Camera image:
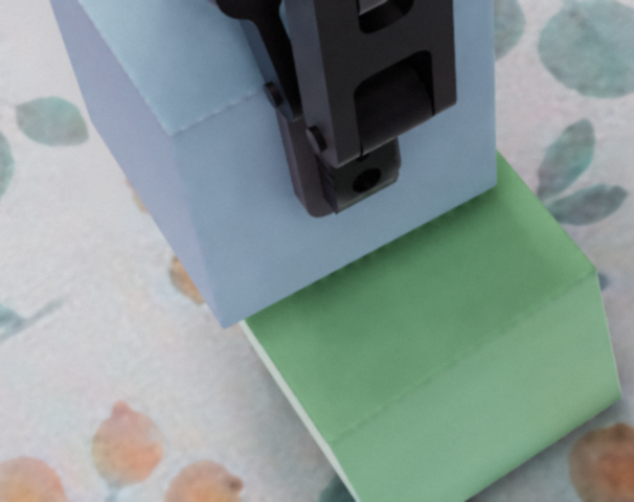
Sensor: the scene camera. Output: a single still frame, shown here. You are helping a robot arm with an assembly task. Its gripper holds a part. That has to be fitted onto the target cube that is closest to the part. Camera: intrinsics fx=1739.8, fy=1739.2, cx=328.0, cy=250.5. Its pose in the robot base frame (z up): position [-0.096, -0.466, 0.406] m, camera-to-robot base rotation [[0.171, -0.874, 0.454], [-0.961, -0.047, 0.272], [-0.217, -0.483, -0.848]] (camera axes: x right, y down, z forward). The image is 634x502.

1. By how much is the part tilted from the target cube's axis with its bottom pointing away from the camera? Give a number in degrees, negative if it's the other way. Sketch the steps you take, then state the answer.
If it were straight, the part would be seen about 35° from end-on
It's seen about 38° from end-on
Its rear end leans 38 - 35 = 3° further from the camera, so its bottom points nearer to the camera
Answer: -3

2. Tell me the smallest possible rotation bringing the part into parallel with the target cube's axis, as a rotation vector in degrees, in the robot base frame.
[-6, -5, 0]

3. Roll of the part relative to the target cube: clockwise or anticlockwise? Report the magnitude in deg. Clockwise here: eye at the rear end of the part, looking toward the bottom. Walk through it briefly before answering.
Across its bottom, its midline runs from (154, 221) to (418, 86)
Matched to the target cube, that would run from (154, 222) to (417, 85)
So it's rolled about 1° clockwise
Answer: Clockwise, 1°

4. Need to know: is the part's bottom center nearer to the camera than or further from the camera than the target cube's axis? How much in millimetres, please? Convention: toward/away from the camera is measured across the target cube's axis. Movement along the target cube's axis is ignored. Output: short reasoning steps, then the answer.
Bottom at (288, 152), target cube at (379, 243)
Gap along the axis ≈ 7.9 mm
Pushed straight on, it lands at (296, 170)
Its miss has a component of 98.9 px further from the camera
Scale that way ≈ 3.63 px/mm
Offset = 98.9 / 3.63 = 27.2 mm
Answer: Further, 27.2 mm

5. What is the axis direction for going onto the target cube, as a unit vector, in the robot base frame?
[0.00, 0.00, -1.00]

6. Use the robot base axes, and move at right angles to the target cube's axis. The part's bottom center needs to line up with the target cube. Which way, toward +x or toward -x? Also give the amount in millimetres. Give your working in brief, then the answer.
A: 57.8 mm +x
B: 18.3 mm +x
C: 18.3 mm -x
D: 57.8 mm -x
Move to the right ≈ 11.2 mm, along [0.49, -0.87, 0.00]
Move further from the camera ≈ -27.3 mm, along [0.87, 0.49, 0.00]
x: 11.2 × 0.49 + -27.3 × 0.87 = -18.3 mm
Answer: C

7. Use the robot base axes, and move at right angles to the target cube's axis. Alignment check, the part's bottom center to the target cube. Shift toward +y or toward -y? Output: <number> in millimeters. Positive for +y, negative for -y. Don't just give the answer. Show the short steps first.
Move to the right ≈ 11.2 mm, along [0.49, -0.87, 0.00]
Move further from the camera ≈ -27.3 mm, along [0.87, 0.49, 0.00]
y: 11.2 × -0.87 + -27.3 × 0.49 = -23.1 mm
Answer: -23.1

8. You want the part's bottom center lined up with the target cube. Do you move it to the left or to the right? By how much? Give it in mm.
Right, 11.2 mm

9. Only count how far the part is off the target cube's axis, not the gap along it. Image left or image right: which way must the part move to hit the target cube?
Image right

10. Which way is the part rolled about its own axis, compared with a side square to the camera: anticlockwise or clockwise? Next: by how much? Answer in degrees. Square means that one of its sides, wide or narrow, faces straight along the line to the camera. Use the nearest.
Anticlockwise, 20°

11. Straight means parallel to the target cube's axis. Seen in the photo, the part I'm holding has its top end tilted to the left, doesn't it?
No

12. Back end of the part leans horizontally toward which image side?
Right

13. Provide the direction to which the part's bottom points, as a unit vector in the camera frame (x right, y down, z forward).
[0.10, 0.56, 0.82]

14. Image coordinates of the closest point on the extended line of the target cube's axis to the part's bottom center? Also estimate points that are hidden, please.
(372, 225)

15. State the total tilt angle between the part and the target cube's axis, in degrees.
8°
